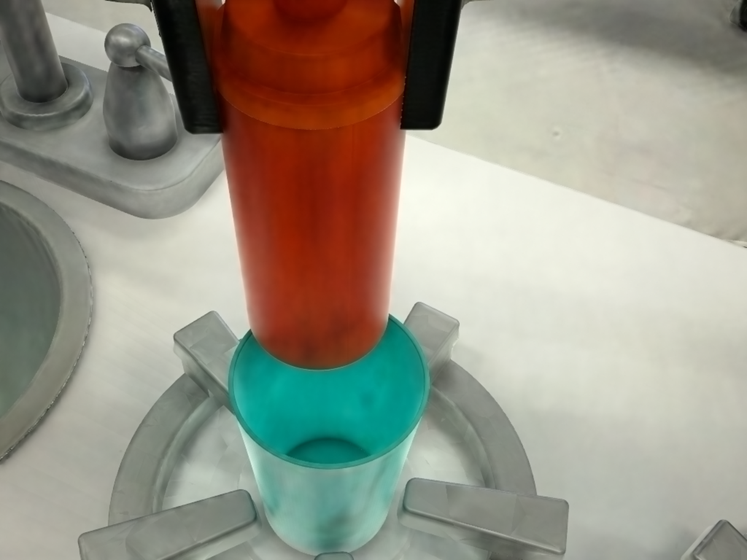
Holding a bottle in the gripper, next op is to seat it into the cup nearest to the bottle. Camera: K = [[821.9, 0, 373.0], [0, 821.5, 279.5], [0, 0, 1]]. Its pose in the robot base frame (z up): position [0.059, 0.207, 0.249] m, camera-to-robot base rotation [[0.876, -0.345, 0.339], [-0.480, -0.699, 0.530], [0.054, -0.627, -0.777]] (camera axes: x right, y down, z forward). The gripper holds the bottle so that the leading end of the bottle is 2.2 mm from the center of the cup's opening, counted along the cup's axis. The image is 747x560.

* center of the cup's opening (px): x=329, y=375
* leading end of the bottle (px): x=318, y=314
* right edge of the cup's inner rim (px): x=424, y=376
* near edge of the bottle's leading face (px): x=317, y=373
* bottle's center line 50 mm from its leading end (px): x=321, y=169
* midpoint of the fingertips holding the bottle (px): x=314, y=97
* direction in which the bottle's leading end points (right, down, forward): [-0.06, 0.62, 0.78]
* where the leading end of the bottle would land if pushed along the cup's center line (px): x=318, y=319
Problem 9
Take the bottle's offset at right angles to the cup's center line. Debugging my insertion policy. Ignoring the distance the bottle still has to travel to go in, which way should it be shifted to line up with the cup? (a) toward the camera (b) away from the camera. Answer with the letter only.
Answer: a
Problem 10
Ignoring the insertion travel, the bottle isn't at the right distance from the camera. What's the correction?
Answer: Bring it closer to the camera.
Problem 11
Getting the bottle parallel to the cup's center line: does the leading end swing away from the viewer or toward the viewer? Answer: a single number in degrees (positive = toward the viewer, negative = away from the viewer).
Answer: 0
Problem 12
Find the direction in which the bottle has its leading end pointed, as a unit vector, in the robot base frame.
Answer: [-0.01, 0.01, -1.00]
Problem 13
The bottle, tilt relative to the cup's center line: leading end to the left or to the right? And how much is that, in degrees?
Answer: left, 1°
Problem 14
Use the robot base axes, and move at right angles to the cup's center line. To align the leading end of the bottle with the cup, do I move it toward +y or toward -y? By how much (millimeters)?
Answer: -y, 16.1 mm
